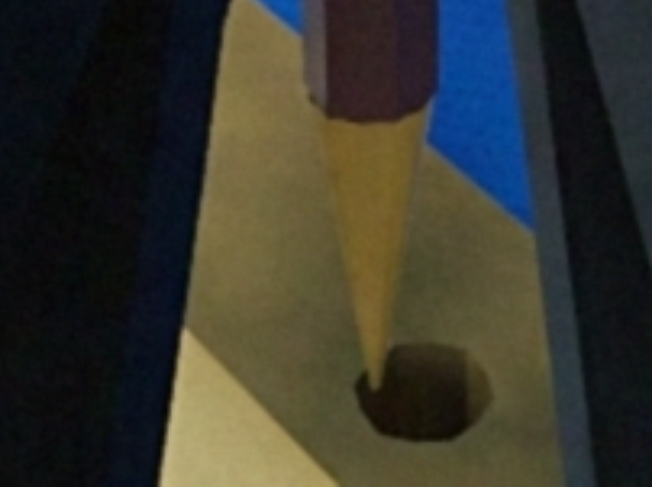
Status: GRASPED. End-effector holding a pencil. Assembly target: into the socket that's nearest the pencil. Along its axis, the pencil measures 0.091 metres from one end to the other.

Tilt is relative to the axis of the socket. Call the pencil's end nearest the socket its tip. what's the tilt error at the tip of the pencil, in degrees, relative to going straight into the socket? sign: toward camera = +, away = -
+5.0°
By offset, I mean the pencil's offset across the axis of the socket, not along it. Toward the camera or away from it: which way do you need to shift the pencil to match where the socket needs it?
Away
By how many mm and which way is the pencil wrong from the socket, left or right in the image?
3 mm left
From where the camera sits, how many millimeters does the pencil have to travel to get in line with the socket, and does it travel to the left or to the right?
3 mm, to the right
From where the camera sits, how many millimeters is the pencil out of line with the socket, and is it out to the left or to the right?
3 mm, to the left
